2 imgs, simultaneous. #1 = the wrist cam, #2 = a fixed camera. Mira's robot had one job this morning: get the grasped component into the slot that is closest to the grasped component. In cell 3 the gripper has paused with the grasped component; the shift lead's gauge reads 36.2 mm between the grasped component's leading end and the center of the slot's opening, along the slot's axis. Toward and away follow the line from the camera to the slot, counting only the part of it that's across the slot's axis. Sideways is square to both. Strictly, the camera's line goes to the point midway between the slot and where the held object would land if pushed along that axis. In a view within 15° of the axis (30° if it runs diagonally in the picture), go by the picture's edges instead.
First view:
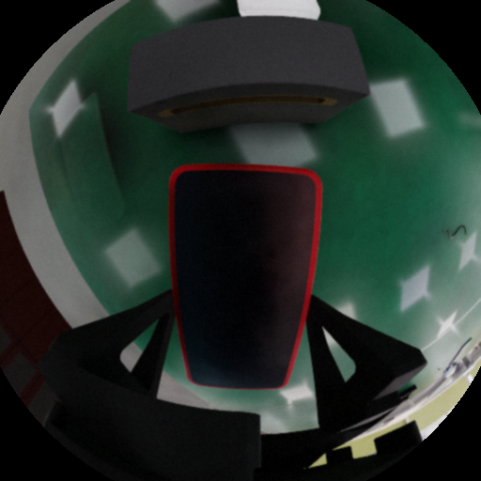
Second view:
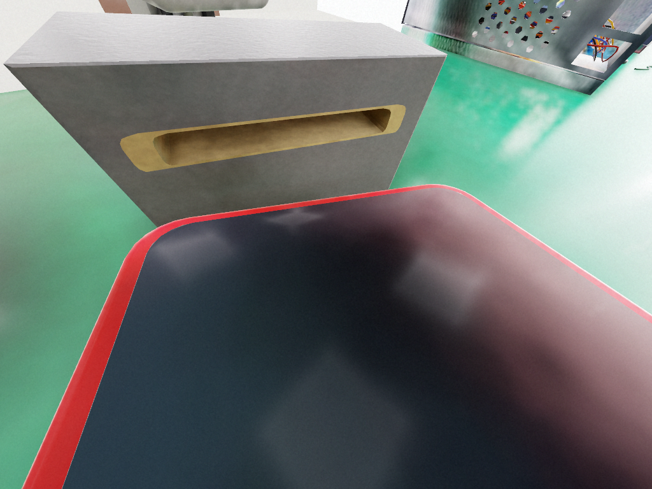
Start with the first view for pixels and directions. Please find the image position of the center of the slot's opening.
[246, 99]

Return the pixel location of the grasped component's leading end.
[246, 164]

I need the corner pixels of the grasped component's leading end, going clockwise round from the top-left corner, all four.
[177, 164], [315, 168], [310, 171], [182, 166]

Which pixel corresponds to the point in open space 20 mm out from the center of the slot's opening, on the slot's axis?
[250, 134]

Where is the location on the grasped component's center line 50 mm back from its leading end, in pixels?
[242, 257]

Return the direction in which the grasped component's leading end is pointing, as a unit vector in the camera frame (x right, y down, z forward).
[0.03, -0.98, -0.18]

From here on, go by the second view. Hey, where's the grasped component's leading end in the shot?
[324, 208]

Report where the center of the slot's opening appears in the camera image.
[292, 133]

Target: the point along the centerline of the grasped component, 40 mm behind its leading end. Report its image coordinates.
[411, 363]

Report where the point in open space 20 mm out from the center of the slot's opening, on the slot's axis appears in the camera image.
[314, 166]

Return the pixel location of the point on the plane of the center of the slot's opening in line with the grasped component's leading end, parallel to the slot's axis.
[284, 138]

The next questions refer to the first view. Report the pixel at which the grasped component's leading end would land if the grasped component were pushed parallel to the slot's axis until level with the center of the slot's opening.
[240, 101]

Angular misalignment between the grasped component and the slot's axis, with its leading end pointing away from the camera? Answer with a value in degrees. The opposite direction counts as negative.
11

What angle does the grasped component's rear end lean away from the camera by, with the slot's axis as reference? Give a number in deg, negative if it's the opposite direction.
-11

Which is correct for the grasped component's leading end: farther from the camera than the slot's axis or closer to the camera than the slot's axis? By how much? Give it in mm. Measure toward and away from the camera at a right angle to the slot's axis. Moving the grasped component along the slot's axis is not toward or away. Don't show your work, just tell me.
farther, 1.6 mm

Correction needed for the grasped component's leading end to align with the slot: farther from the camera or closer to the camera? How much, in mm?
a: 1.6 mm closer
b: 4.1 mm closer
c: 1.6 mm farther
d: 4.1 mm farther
a

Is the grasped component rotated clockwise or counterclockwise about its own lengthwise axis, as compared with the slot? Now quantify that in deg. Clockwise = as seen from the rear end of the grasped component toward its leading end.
clockwise, 2°

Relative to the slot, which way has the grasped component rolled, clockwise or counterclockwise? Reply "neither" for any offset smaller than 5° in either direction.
neither

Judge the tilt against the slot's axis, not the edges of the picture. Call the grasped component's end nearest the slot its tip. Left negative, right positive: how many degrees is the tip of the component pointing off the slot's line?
6°

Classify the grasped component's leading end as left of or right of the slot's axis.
left

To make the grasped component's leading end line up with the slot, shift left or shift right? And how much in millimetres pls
right, 3.4 mm
